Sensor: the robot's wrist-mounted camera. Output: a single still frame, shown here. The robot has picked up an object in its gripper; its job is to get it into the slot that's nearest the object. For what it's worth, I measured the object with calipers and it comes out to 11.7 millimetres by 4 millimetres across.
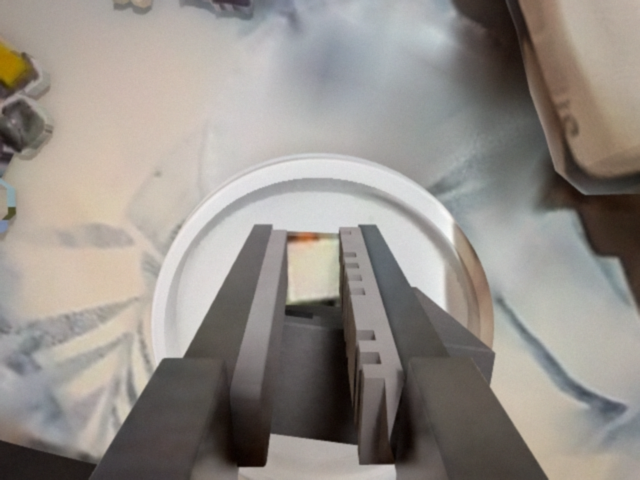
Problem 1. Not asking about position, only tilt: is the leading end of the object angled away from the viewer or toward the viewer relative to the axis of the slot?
away
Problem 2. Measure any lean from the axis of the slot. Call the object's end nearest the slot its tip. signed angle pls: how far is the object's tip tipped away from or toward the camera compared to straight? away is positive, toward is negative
+9°
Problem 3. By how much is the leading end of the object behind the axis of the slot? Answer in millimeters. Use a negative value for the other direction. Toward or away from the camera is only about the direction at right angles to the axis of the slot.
-2.7
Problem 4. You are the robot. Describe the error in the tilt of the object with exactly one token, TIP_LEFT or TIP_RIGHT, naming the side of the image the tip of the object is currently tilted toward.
TIP_RIGHT
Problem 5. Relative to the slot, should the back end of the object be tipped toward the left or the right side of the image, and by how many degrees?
Toward the right side, 5 degrees
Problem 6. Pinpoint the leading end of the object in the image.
(313, 301)
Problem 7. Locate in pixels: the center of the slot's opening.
(283, 312)
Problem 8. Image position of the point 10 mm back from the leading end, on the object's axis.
(315, 255)
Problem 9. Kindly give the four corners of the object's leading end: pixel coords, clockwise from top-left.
(285, 297), (341, 299), (342, 306), (284, 304)
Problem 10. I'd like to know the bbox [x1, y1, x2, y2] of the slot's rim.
[252, 305, 313, 319]
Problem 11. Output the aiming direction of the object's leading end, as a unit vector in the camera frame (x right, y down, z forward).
[-0.05, 0.97, 0.23]
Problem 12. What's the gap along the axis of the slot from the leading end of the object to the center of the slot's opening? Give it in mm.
3.6 mm
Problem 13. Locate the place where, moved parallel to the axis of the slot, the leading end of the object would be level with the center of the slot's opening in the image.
(311, 319)
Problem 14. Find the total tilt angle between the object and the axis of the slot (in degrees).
10°
